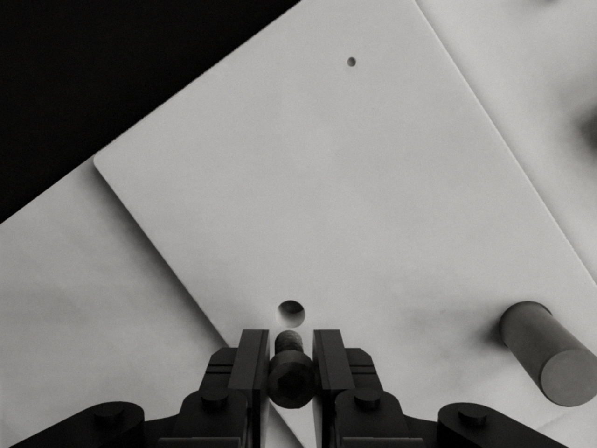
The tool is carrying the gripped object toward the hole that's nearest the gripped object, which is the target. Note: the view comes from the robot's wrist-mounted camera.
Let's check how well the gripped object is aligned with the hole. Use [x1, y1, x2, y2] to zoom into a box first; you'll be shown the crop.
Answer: [250, 280, 370, 400]
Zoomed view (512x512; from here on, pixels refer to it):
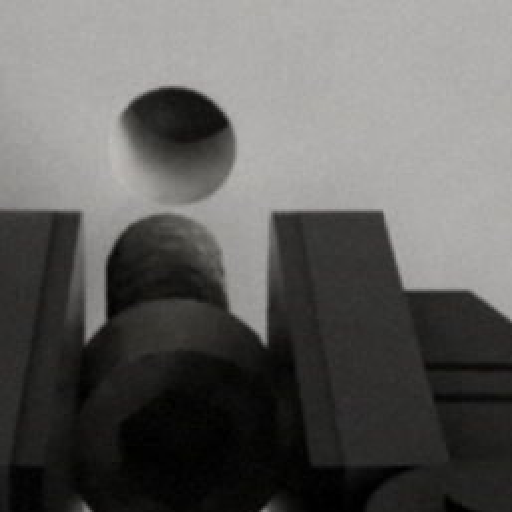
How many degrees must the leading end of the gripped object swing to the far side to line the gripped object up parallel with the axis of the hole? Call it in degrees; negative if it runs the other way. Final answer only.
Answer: -1
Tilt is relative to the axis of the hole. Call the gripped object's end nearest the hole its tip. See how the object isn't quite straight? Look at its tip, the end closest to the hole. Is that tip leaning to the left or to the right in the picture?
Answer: Left
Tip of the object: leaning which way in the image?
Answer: Left
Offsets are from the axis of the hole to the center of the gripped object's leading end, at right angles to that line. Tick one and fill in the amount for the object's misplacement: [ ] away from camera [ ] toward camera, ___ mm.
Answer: Away from camera, 4 mm
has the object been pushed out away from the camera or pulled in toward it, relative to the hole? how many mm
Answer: pushed out away from the camera, 4 mm
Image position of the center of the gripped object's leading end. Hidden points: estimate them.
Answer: (164, 269)
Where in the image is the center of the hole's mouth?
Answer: (172, 147)
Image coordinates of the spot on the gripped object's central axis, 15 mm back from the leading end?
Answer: (171, 358)
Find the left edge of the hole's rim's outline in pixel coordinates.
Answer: (112, 135)
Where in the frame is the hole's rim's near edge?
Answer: (184, 89)
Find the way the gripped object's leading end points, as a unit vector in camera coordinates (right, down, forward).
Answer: [-0.04, -0.18, 0.98]
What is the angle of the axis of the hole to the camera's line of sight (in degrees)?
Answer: 20
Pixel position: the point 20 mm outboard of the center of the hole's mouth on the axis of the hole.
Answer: (151, 248)
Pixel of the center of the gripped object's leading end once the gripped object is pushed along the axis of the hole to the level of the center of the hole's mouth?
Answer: (176, 206)
